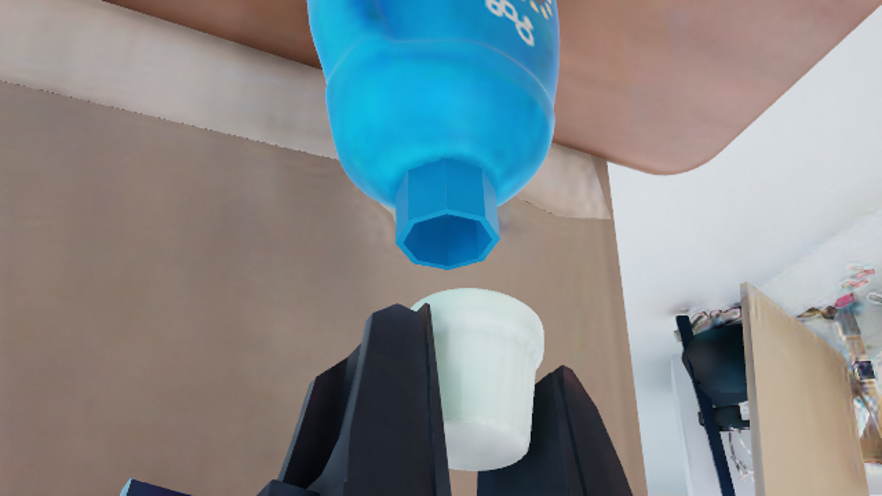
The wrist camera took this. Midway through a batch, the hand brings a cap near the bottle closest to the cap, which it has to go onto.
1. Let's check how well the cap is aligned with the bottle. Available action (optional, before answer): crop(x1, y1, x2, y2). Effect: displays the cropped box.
crop(210, 60, 600, 450)
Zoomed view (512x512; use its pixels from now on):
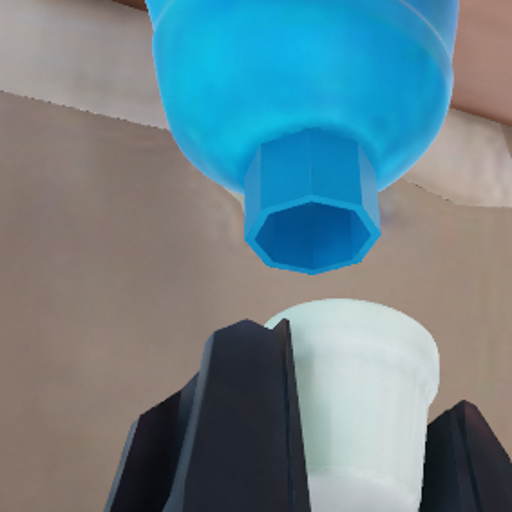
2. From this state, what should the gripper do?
Tilt the cap's back end 6 deg right and 5 deg away from the camera, pivoting on its leading end. Shift the cap 4 mm left and 2 mm toward the camera. Then push it straight on.
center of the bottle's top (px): (312, 237)
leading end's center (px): (346, 349)
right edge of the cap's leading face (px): (438, 352)
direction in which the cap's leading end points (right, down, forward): [0.08, -0.77, 0.63]
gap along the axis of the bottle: 18 mm
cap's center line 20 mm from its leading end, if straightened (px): (354, 486)
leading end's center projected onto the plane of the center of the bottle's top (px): (339, 244)
